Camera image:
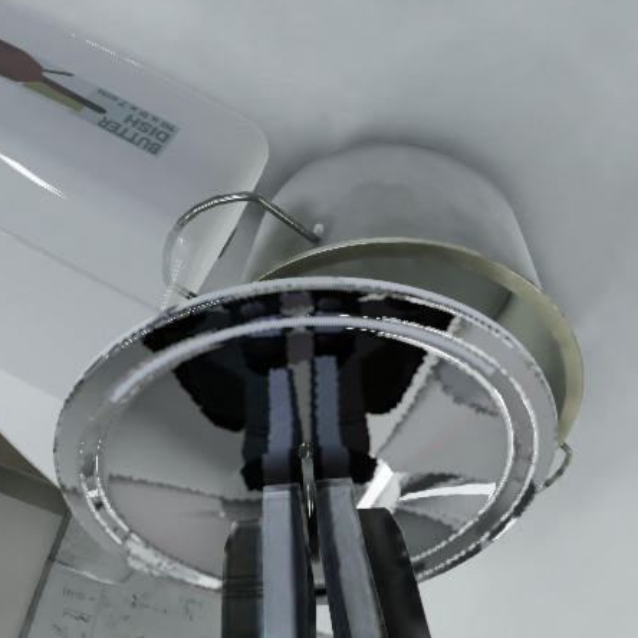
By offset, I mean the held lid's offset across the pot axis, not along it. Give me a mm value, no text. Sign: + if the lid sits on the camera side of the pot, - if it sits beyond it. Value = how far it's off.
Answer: 11

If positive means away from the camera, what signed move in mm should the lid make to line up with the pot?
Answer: +11 mm

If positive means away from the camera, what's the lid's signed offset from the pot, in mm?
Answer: -11 mm

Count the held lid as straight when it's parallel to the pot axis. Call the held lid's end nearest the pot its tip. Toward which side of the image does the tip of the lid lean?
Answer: Left

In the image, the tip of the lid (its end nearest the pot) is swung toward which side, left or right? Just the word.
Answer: left

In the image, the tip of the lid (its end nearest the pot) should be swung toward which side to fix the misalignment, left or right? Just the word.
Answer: right

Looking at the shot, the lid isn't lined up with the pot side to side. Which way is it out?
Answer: Left

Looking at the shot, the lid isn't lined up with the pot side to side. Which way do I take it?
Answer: Right
